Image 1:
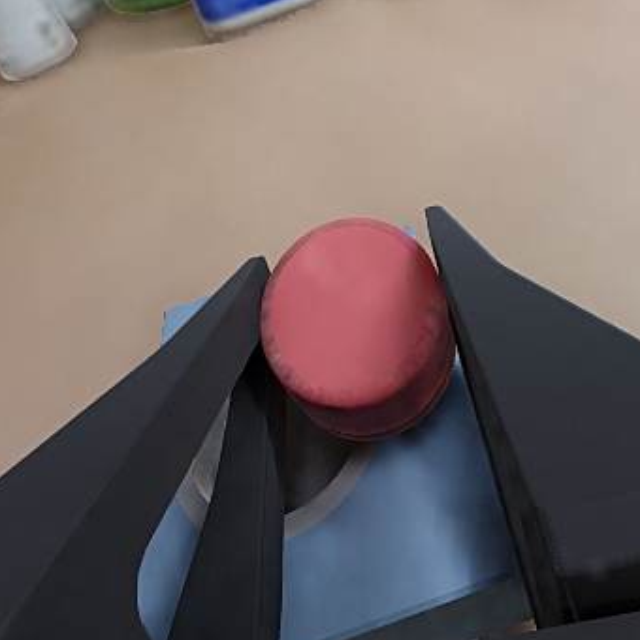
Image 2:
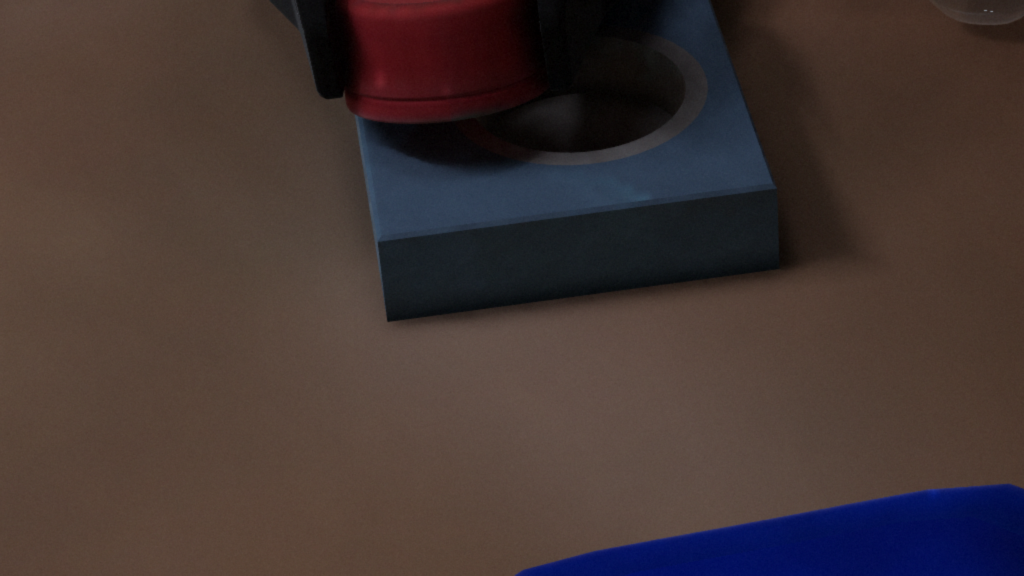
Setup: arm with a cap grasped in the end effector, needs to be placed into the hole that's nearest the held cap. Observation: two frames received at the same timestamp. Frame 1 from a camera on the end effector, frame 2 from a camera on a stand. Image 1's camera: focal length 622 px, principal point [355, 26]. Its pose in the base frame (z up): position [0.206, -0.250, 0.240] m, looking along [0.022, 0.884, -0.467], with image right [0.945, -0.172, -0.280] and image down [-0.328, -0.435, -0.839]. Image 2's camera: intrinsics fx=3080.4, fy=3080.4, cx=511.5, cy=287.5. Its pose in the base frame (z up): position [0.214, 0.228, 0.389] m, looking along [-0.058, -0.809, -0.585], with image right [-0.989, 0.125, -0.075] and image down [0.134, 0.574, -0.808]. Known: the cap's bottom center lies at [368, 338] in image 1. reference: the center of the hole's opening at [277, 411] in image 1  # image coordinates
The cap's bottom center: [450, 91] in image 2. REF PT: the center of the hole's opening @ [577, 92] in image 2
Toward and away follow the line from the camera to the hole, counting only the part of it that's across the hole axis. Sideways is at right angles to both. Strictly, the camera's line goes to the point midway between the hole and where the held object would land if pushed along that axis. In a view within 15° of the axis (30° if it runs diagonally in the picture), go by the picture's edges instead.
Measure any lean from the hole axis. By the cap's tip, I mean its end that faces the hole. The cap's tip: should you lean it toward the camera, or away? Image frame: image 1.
toward
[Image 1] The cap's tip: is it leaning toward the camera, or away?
away
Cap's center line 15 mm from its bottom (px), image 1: [351, 307]
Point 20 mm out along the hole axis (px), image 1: [236, 346]
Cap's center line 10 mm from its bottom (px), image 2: [441, 28]
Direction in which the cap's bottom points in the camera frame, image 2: [0.12, 0.93, 0.35]
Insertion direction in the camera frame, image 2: [0.07, 0.81, 0.58]
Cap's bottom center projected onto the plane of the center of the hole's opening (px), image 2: [453, 121]
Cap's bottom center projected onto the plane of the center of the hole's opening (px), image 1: [376, 356]
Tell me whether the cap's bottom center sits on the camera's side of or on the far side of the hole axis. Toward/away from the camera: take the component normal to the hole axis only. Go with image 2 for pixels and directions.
Camera's side
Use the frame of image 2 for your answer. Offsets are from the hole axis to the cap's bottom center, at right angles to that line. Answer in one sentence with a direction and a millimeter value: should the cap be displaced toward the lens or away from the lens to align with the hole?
It should be displaced 5 mm away from the lens.
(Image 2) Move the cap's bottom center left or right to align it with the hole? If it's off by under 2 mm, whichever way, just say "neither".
Right
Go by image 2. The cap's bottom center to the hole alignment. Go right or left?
Right
